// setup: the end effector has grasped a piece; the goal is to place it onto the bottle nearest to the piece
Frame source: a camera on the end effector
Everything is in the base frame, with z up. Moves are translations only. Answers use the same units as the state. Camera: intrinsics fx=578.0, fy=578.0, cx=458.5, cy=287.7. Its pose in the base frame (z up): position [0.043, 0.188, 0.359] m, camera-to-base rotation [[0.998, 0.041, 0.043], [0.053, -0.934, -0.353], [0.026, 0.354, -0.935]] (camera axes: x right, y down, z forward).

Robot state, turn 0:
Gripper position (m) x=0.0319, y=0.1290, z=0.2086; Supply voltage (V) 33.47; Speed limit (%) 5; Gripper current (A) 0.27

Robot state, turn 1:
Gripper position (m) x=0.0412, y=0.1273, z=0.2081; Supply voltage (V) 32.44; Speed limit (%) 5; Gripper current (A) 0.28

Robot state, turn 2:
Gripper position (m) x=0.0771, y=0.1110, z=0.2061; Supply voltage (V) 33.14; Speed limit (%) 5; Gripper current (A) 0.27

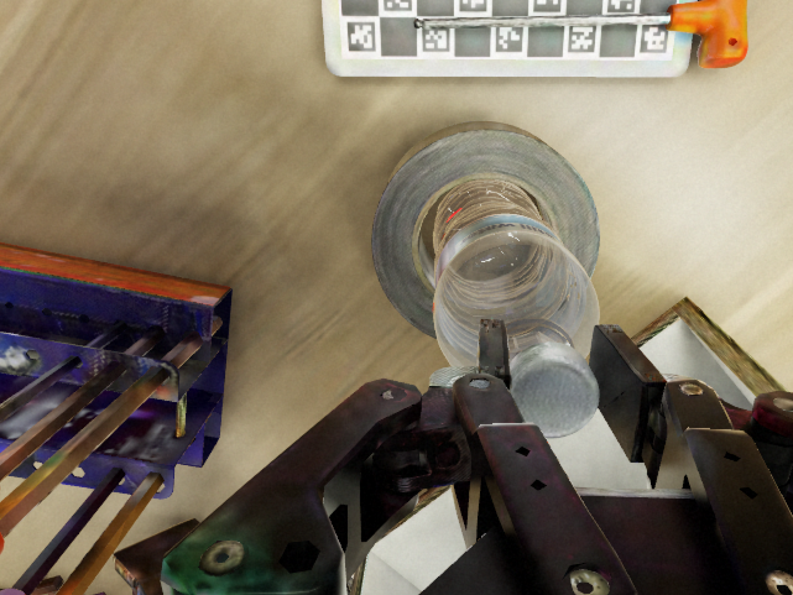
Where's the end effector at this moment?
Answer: x=0.0771, y=0.1110, z=0.2061

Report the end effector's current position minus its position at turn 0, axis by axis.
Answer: x=0.0452, y=-0.0180, z=-0.0025

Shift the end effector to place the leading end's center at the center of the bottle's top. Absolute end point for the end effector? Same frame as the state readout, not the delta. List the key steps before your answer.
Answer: Now at x=0.0771, y=0.1110, z=0.2061
Move by x=-0.0023, y=-0.0027, z=-0.0102
x: 0.0771 - 0.0023 = 0.0748
y: 0.1110 - 0.0027 = 0.1083
z: 0.2061 - 0.0102 = 0.1959
Final answer: x=0.0748, y=0.1083, z=0.1959

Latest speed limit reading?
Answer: 5%
